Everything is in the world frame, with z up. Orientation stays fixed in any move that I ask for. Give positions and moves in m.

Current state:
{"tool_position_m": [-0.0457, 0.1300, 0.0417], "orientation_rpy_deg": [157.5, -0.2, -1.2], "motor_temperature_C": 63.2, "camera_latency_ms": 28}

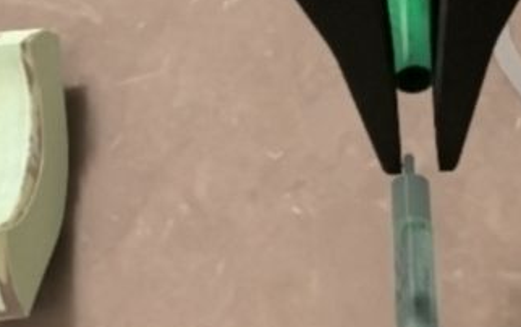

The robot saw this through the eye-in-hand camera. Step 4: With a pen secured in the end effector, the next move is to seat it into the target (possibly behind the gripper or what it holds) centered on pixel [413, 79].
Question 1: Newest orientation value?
[157.5, -0.2, -1.2]

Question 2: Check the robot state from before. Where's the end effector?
[-0.0457, 0.1300, 0.0417]
